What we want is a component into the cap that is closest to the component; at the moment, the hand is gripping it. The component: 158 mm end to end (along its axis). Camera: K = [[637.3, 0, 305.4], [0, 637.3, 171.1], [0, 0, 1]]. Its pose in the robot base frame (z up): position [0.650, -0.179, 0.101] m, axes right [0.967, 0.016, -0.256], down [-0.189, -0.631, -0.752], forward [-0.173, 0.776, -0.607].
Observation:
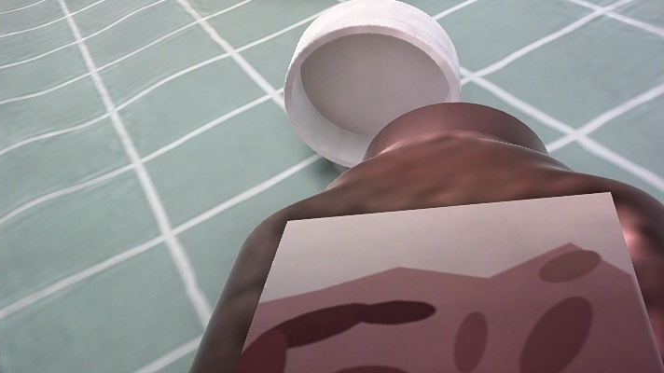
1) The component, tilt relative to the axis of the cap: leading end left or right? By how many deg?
right, 1°

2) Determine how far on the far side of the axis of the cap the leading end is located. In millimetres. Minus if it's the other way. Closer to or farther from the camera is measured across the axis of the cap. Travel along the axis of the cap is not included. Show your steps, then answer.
Leading end at (453, 182), cap at (370, 104)
Gap along the axis ≈ 26.3 mm
Pushed straight in, it lands at (453, 104)
Its miss has a component of 5.9 px towards the camera
Scale that way ≈ 3.64 px/mm
Offset = 5.9 / 3.64 = 1.6 mm
Answer: -1.6

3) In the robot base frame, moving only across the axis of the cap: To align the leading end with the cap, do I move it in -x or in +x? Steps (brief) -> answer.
Move right ≈ -18.6 mm, along [0.96, -0.16, -0.22]
Move away from the camera ≈ 1.6 mm, along [-0.22, 0.04, -0.98]
x: -18.6 × 0.96 + 1.6 × -0.22 = -18.2 mm
Answer: -x

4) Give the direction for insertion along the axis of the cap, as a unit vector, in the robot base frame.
[0.16, 0.99, 0.00]

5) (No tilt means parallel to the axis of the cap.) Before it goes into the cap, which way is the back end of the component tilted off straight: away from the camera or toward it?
The back end is tilted 6° toward the camera.

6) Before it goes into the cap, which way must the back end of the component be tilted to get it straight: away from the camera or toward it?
The back end must be tilted 6° away from the camera.

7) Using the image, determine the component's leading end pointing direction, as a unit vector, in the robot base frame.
[0.15, 0.98, -0.11]

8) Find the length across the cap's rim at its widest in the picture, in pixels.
160 px

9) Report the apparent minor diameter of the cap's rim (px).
131 px

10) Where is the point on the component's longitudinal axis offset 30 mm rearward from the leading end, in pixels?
(453, 294)

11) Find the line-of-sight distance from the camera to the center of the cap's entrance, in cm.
14.8 cm

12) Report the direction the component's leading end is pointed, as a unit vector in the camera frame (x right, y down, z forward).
[0.19, -0.57, 0.80]

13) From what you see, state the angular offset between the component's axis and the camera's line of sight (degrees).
36°

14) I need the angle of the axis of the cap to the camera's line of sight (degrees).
35°

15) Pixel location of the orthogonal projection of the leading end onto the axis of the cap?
(357, 180)

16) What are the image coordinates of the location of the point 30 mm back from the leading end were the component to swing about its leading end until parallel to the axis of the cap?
(453, 308)

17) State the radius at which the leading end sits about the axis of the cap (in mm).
18.7 mm
